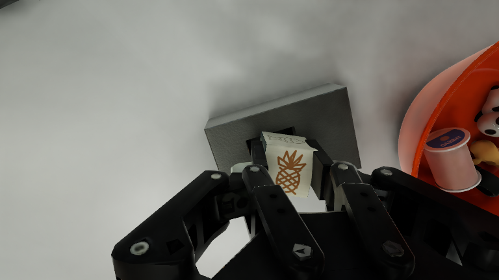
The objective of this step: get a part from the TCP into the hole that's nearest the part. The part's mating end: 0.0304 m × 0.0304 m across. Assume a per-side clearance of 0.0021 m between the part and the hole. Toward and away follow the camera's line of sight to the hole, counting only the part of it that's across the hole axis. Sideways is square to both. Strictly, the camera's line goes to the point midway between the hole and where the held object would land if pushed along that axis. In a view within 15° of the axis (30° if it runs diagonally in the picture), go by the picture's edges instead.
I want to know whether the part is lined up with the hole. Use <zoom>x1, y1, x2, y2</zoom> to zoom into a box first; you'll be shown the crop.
<zoom>220, 80, 340, 200</zoom>
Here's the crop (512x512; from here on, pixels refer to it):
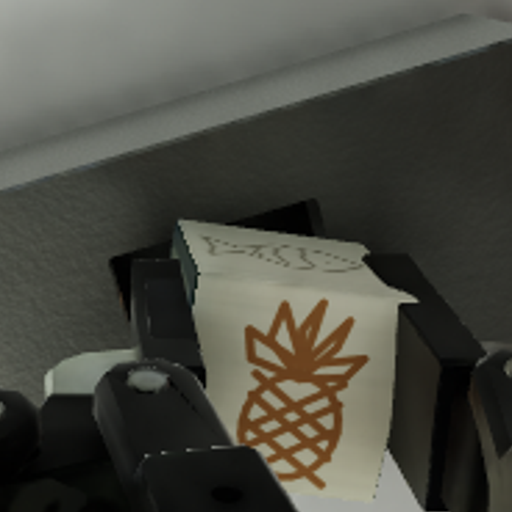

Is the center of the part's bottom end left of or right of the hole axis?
right

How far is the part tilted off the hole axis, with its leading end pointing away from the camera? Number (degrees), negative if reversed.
1

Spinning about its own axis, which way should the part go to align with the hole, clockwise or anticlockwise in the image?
It should go anticlockwise.

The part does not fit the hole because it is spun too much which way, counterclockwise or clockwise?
clockwise

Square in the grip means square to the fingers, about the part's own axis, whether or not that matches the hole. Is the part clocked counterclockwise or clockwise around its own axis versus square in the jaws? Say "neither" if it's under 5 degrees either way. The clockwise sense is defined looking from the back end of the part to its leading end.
clockwise
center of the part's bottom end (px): [252, 320]
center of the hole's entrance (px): [239, 325]
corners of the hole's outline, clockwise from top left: [105, 259], [316, 196], [365, 389], [165, 447]
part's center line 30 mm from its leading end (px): [289, 389]
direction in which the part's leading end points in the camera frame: [-0.06, -0.26, 0.96]
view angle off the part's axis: 21 degrees
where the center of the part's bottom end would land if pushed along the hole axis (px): [251, 318]
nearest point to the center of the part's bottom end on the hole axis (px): [240, 328]
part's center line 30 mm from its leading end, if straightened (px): [289, 392]
